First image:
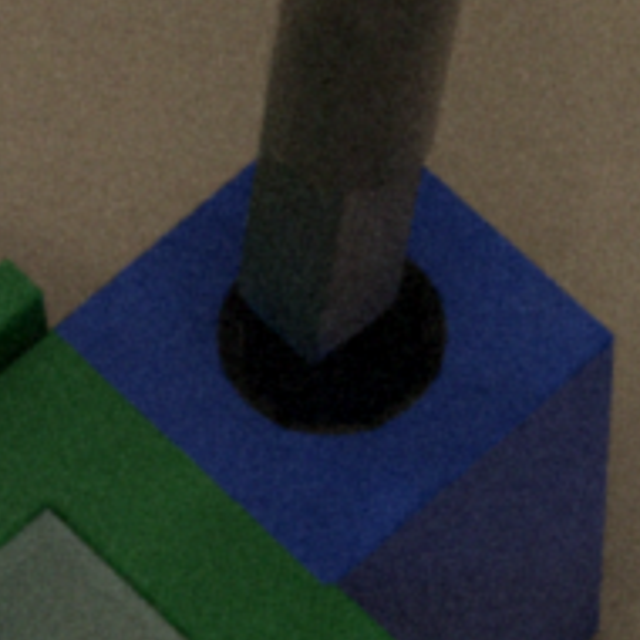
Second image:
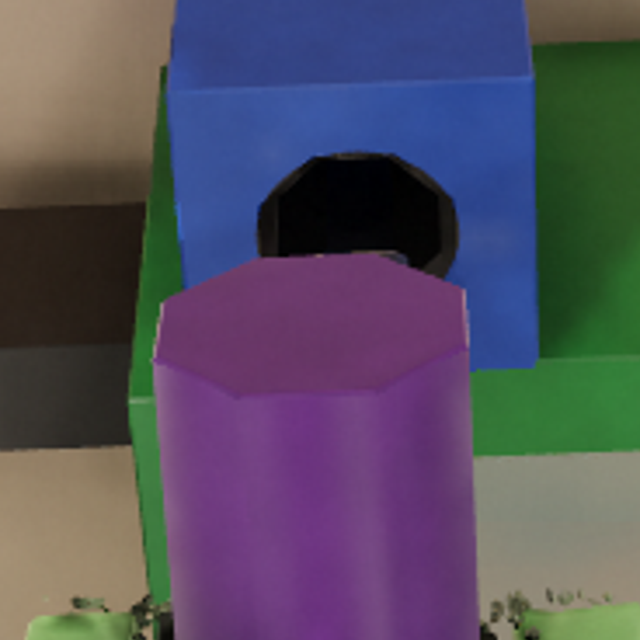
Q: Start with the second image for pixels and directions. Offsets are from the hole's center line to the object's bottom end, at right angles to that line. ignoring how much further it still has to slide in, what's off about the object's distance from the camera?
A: it's too far
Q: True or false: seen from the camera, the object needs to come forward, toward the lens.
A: True
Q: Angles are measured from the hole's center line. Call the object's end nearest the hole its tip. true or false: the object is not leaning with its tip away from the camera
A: false
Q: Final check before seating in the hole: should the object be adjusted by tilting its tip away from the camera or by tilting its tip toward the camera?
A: It should be adjusted by tilting its tip 11° toward the camera.
